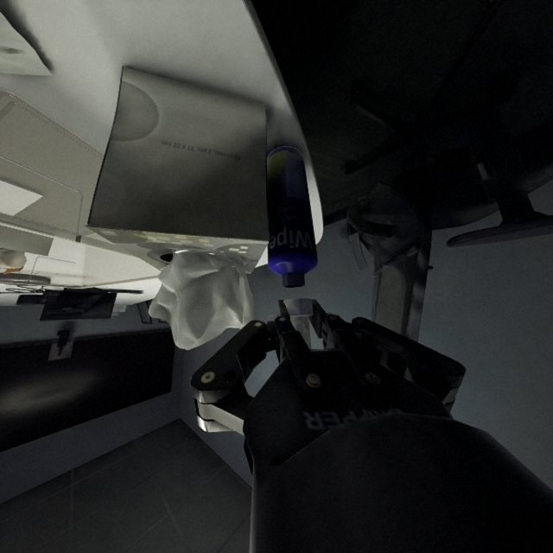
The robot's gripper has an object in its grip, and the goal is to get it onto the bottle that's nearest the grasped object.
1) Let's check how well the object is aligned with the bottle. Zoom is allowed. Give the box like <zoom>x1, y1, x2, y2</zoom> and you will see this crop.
<zoom>260, 260, 360, 360</zoom>
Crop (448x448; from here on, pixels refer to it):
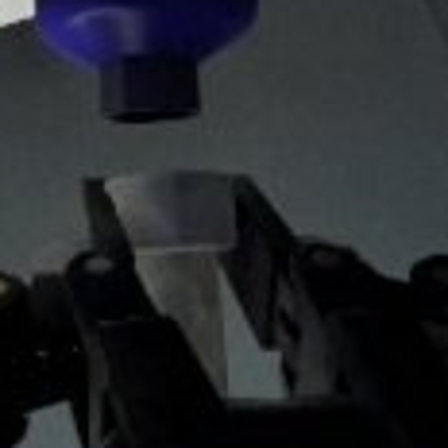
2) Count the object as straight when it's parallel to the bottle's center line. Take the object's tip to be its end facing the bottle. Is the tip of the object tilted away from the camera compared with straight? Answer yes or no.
yes
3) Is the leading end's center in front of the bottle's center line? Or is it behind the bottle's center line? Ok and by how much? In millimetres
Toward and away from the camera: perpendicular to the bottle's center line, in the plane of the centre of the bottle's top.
Unclear from this view: somewhere between 17.0 mm in front and 8.0 mm behind. I'd look again from closer, or from another side.
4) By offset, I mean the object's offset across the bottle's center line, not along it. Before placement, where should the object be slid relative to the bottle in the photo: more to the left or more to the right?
It should be slid more to the left.
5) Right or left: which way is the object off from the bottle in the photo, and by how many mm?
Right, 2.7 mm
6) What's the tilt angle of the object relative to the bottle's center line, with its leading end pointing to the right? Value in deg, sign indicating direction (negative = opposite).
-1
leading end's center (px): (168, 181)
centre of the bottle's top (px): (152, 116)
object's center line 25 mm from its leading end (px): (177, 297)
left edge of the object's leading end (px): (104, 184)
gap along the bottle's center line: 14.1 mm
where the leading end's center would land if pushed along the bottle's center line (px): (164, 118)
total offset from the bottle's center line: 5.5 mm
